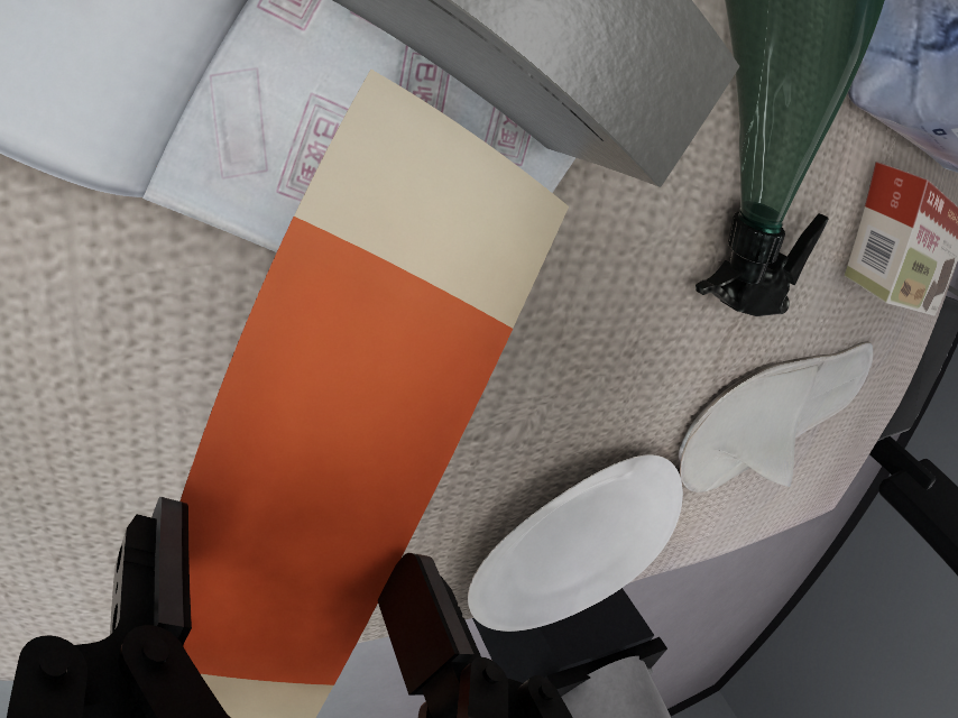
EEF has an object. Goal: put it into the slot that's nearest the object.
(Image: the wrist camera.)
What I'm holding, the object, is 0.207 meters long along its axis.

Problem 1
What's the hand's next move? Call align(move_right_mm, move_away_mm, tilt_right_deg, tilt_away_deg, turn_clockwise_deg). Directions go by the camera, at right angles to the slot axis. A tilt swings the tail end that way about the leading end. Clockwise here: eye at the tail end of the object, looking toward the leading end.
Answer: align(-1.5, 6.9, -7, 14, 0)

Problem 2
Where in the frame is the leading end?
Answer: (482, 140)

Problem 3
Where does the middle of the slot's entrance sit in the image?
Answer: (523, 69)

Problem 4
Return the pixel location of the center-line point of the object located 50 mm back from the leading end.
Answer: (398, 314)

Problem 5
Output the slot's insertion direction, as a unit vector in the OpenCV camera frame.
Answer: [0.52, -0.76, -0.38]

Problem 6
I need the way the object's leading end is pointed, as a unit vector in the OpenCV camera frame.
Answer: [0.42, -0.89, -0.17]

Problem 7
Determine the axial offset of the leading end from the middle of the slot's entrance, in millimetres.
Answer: 25 mm

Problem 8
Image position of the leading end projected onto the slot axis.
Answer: (475, 140)

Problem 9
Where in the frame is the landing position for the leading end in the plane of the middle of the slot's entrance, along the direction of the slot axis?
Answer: (532, 67)
